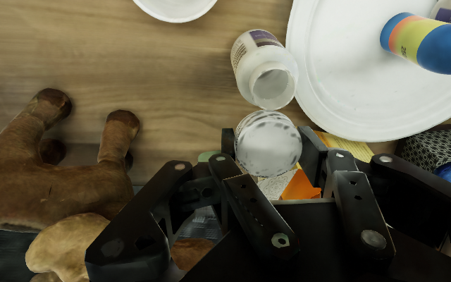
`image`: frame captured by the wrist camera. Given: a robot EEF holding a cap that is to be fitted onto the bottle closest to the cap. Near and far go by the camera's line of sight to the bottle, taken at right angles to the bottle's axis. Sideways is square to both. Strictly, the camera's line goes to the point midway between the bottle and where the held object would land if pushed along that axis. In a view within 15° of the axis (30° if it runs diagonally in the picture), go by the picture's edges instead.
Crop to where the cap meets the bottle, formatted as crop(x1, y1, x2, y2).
crop(150, 10, 330, 190)
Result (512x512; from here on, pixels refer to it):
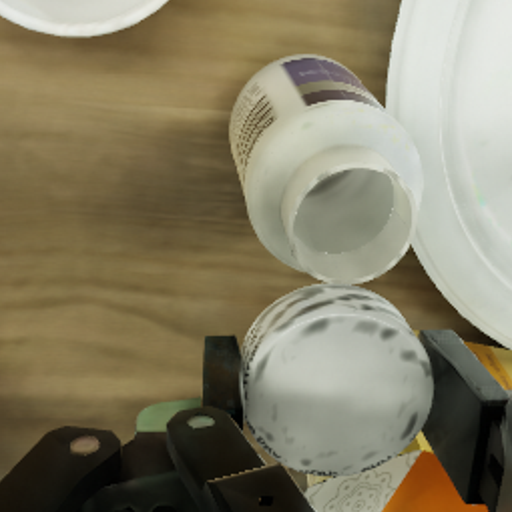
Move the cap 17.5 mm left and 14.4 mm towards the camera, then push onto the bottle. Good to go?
Not yet. That move goes the wrong way. Swing the cap's tail end 9° away from the camera, pivoting on its leading end. Shift the cap 17.5 mm right and 14.4 mm towards the camera. Then push it straight on.
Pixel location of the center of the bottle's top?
(352, 226)
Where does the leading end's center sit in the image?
(326, 362)
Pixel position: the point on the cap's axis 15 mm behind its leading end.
(337, 393)
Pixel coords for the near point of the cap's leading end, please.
(291, 288)
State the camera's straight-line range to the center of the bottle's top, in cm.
18.8 cm
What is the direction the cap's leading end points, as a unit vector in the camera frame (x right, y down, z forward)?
[-0.02, -0.43, 0.90]
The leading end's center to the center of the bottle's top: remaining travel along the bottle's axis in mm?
27.2 mm
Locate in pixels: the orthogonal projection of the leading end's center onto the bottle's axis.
(380, 278)
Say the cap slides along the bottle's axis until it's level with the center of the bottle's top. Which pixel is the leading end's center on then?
(306, 304)
